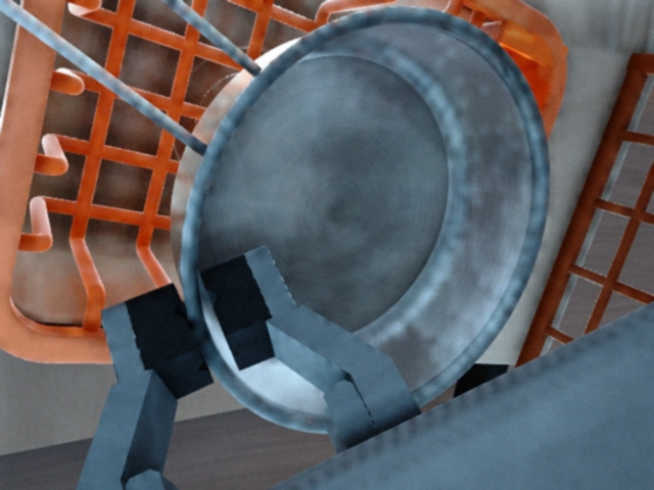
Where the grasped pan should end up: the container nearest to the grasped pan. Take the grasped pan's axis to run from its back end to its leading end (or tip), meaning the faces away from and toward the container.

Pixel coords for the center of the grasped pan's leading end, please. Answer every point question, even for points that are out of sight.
(333, 209)
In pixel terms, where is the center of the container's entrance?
(338, 165)
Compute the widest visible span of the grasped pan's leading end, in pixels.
327 px
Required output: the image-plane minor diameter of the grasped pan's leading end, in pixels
273 px
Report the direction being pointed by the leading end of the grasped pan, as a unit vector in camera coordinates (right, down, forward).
[-0.49, -0.30, 0.82]
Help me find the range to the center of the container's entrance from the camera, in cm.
16.2 cm
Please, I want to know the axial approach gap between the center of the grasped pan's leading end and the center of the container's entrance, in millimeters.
8 mm
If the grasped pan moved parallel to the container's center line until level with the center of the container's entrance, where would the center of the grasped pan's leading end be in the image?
(319, 202)
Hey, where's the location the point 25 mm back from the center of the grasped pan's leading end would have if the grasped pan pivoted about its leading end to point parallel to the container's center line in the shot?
(387, 237)
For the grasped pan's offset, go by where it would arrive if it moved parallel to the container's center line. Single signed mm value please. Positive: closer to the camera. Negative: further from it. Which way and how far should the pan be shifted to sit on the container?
-1
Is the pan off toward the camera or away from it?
toward
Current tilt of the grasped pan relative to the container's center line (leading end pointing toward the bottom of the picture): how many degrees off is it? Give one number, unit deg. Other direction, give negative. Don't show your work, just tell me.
1
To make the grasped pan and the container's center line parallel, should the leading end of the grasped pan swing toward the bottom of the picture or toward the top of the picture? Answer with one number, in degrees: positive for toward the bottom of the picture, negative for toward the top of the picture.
-1
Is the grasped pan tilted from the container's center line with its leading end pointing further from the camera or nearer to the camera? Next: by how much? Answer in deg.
further, 1°
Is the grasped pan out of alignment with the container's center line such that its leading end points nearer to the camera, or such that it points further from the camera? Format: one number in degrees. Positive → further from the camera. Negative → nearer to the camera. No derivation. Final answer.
1
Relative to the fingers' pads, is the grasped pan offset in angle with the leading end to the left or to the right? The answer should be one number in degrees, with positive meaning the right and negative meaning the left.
-10
